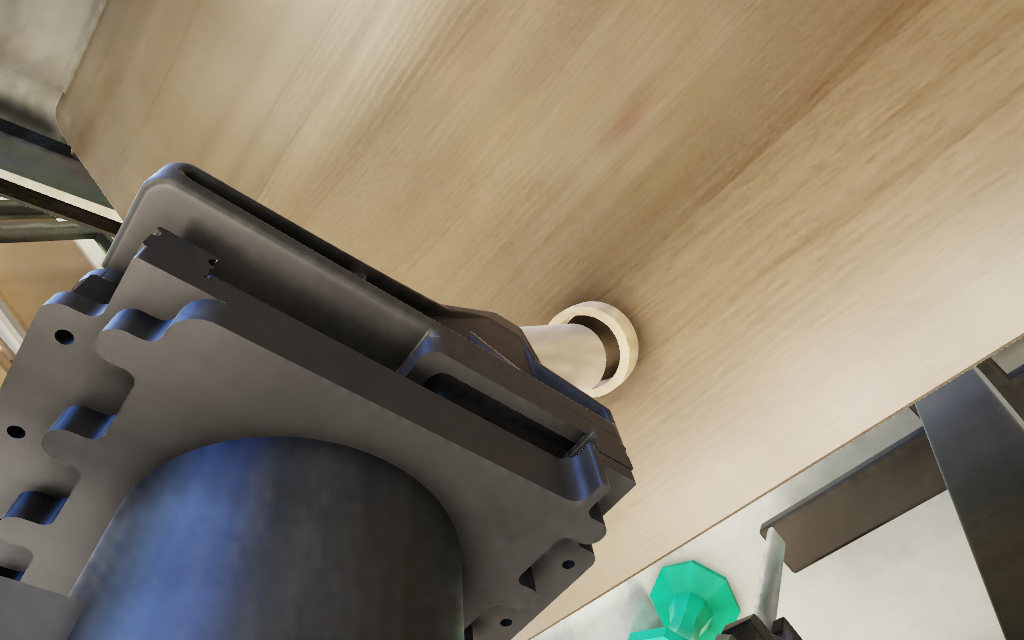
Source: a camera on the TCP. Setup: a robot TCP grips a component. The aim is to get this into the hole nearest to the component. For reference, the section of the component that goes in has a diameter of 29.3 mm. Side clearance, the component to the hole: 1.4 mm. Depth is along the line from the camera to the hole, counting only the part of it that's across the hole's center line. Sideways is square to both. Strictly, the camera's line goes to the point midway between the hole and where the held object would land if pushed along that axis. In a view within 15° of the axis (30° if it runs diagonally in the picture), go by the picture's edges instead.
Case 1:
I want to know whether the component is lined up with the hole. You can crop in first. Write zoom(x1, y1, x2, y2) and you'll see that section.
zoom(490, 290, 640, 440)
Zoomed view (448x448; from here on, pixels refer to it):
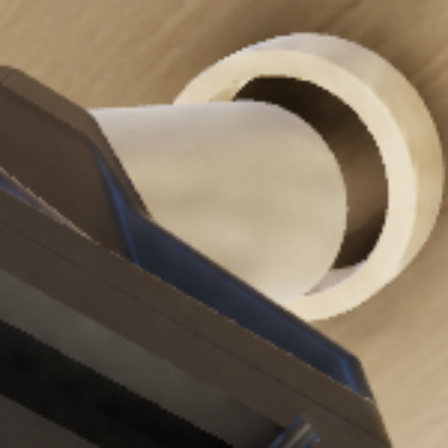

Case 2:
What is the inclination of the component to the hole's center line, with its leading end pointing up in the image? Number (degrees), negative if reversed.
-8

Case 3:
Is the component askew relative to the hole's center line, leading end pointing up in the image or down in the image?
down
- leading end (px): (249, 205)
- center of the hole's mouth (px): (280, 186)
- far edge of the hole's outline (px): (194, 239)
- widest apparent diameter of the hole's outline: 226 px
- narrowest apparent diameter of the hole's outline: 203 px
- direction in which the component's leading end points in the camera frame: [0.48, -0.02, 0.88]
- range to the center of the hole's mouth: 28.1 cm
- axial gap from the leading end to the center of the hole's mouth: 1.2 cm
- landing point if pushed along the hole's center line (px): (279, 186)
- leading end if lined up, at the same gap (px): (250, 205)
